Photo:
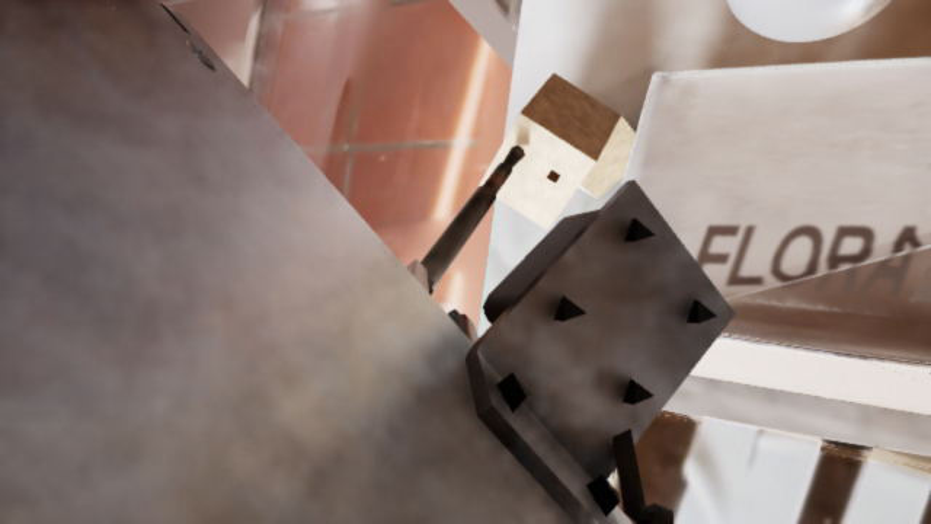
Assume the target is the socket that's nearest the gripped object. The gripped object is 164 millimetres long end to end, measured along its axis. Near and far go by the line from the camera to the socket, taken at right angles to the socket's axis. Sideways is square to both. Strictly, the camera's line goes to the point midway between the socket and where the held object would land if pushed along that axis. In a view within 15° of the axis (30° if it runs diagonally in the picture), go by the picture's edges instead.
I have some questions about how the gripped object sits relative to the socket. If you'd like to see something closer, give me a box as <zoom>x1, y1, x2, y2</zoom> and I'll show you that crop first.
<zoom>440, 80, 590, 230</zoom>
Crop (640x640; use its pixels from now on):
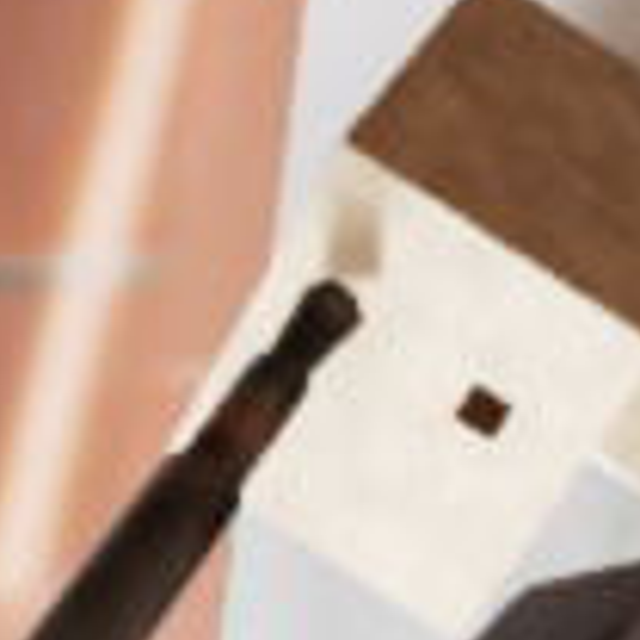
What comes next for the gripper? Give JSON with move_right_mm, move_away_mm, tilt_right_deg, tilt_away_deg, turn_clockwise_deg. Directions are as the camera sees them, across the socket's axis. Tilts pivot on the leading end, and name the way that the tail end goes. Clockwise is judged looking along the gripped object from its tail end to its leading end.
{"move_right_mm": 0.3, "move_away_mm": 3.9, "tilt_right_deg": -1, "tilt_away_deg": 5, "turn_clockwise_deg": 0}
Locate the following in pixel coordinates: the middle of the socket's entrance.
(329, 312)
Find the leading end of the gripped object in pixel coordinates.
(329, 308)
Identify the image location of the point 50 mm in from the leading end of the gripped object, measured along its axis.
(187, 504)
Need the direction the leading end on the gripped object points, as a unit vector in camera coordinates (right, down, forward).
[0.32, -0.49, 0.81]
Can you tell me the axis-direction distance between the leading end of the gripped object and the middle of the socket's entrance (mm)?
5.8 mm
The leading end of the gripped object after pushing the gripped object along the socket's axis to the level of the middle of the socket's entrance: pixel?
(346, 285)
